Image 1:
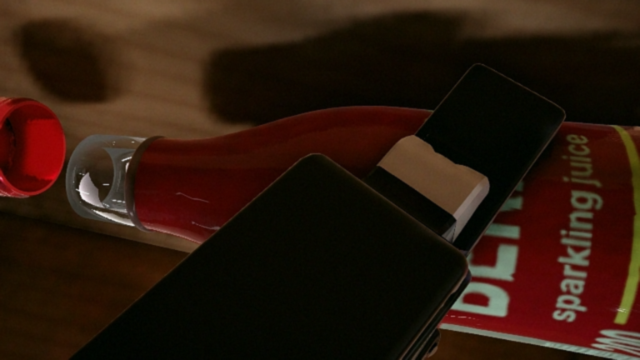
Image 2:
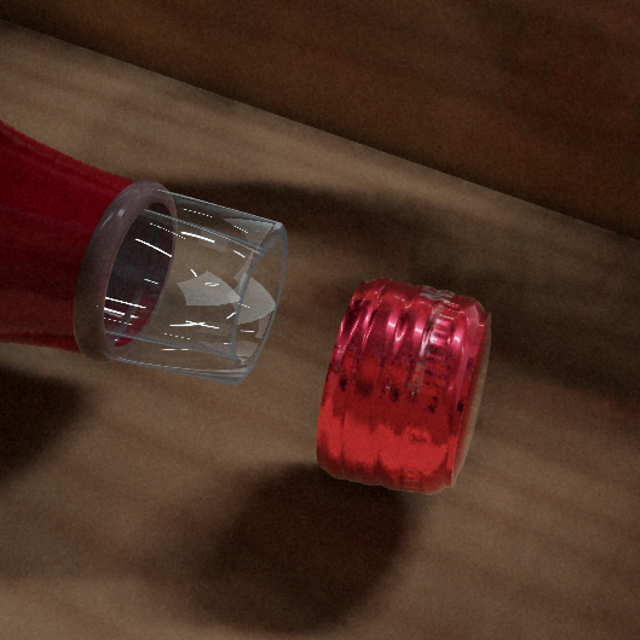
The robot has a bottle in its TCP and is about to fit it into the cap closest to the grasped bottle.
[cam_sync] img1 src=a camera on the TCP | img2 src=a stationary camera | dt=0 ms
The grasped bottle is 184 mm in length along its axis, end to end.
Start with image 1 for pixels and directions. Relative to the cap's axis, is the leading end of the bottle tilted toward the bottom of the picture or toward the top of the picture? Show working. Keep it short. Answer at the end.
Leading end at (95, 176)
50 mm back along its center line: (258, 196)
If it were straight, that would be at (260, 189)
The difference has a component of 7.7 px toward the bottom of the picture
At about 3.72 px/mm, that's 7.7 / 3.72 = 2.1 mm
Its rear end leans asin(2.1 / 50) = 2° that way, so its leading end points toward the top of the picture
Final answer: up

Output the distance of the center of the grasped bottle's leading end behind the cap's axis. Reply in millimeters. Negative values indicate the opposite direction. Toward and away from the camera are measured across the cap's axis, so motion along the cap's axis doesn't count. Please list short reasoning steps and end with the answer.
Image 1: leading end at (95, 176), cap at (32, 148)
Image 2: leading end at (258, 303), cap at (346, 373)
Let g be the gap along the axis, d the offset away from image 1's camera, and s the offset downward in image 1
s ≈ 6.7 mm
In image 1 it looks 16.1 mm out along the axis: 0.75 g + 0.66 d - 0.02 s = 16.1
In image 2 it looks 14.7 mm out along the axis: 0.98 g - 0.18 d + 0.02 s = 14.7
Solving: g = 16.0 mm, d = 6.4 mm
Final answer: 6.4

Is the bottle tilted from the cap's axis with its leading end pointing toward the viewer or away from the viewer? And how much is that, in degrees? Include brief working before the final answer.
Leading end at (95, 176)
50 mm back along its center line: (258, 196)
If it were straight, that would be at (260, 189)
The difference has a component of 1.1 px toward the viewer
At about 1.16 px/mm, that's 1.1 / 1.16 = 0.9 mm
Its rear end leans asin(0.9 / 50) = 1° that way, so its leading end points away from the viewer
Final answer: away, 1°

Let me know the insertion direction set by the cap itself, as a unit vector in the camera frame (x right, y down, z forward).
[-0.98, -0.07, 0.20]

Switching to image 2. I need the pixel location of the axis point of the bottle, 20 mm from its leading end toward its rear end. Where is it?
(125, 270)

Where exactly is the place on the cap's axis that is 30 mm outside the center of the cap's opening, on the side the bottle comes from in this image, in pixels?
(137, 329)

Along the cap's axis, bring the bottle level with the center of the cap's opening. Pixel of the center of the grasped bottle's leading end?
(365, 325)

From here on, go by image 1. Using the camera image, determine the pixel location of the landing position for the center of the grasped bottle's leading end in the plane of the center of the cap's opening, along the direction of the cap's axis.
(47, 172)
